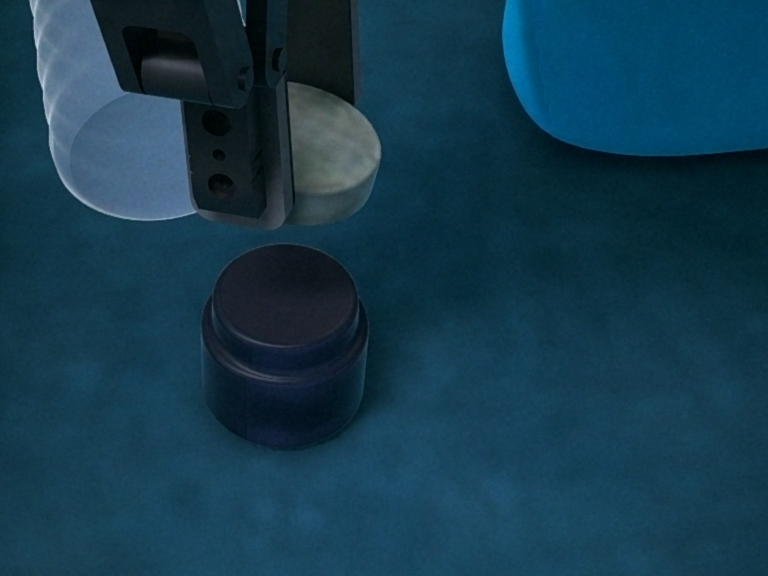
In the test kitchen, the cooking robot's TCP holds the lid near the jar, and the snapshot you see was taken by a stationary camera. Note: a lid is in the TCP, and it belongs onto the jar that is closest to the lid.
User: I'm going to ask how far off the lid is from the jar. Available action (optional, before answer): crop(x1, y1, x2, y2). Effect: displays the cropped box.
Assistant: crop(70, 50, 470, 450)
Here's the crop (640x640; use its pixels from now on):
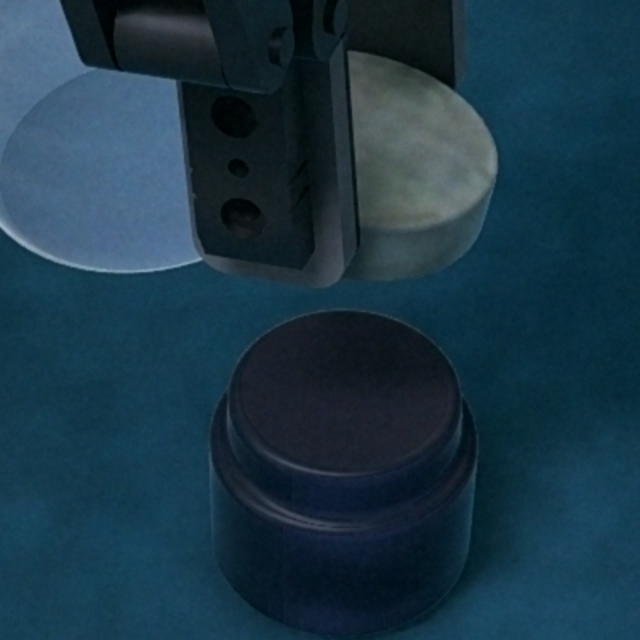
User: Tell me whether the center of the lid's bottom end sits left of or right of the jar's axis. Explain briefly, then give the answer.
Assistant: Bottom at (346, 191), jar at (345, 389)
Gap along the axis ≈ 32.6 mm
Pushed straight on, it lands at (341, 347)
Its miss has a component of 5.3 px left
Scale that way ≈ 6.75 px/mm
Offset = 5.3 / 6.75 = 0.8 mm
=> left
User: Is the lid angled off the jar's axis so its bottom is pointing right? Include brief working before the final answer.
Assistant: Bottom at (346, 191)
10 mm back along its center line: (359, 136)
If it were straight, that would be at (347, 140)
The difference has a component of 12.1 px right
At about 7.14 px/mm, that's 12.1 / 7.14 = 1.7 mm
Its top leans asin(1.7 / 10) = 10° that way, so its bottom points left
=> no
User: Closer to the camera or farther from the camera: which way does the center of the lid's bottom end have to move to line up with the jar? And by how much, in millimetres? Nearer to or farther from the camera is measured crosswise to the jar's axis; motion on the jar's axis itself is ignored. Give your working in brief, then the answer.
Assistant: Bottom at (346, 191), jar at (345, 389)
Gap along the axis ≈ 32.6 mm
Pushed straight on, it lands at (341, 347)
Its miss has a component of 42.2 px farther from the camera
Scale that way ≈ 4.97 px/mm
Offset = 42.2 / 4.97 = 8.5 mm
=> closer, 8.5 mm
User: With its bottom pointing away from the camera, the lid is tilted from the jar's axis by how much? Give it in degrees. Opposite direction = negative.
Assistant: -6
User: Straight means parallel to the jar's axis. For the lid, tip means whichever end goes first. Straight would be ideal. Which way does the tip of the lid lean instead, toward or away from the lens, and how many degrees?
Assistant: Toward the lens, 6°
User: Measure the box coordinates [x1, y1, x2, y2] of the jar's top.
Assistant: [228, 305, 461, 477]
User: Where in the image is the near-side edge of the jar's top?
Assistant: (342, 478)
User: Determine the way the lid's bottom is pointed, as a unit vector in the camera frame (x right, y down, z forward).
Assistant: [-0.22, 0.73, 0.65]
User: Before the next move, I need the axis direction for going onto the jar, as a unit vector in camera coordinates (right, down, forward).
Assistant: [-0.05, 0.67, 0.74]
